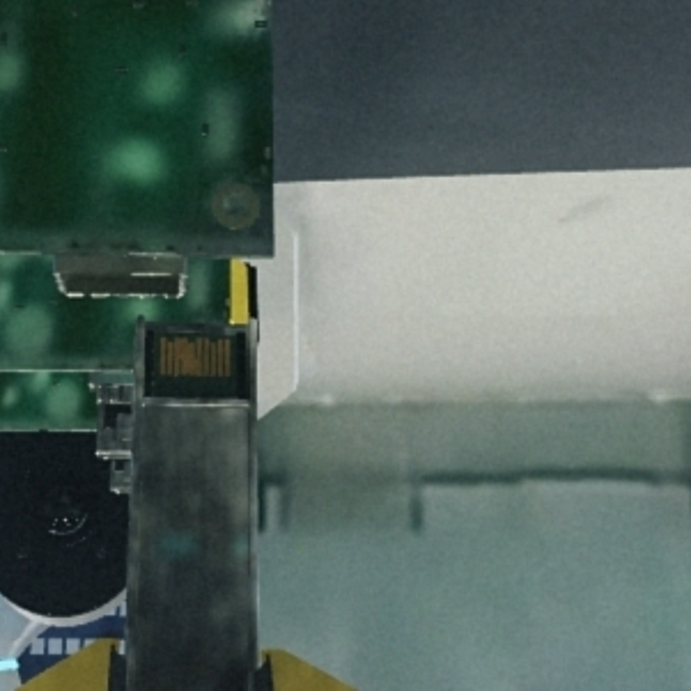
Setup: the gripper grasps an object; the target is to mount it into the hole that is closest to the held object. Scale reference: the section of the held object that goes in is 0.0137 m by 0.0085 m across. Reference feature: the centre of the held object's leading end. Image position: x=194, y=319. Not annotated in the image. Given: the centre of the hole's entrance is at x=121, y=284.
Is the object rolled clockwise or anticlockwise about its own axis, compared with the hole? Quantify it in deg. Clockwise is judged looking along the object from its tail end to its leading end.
clockwise, 2 degrees

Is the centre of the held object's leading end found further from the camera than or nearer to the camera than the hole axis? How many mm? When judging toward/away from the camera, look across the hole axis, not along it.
nearer, 4 mm

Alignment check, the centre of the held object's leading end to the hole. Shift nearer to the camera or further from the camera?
further

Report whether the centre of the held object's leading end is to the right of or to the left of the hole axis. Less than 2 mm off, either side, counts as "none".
right
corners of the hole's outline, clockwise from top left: x=59, y=272, x=181, y=274, x=179, y=295, x=66, y=293
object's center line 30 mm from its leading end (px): x=191, y=596
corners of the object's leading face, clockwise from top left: x=135, y=308, x=258, y=312, x=250, y=329, x=134, y=326
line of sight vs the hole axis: 75 degrees
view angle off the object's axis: 77 degrees
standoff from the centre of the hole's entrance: 5 mm
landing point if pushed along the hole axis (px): x=195, y=276
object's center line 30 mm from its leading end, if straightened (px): x=191, y=596
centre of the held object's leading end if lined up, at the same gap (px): x=120, y=326
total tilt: 0 degrees
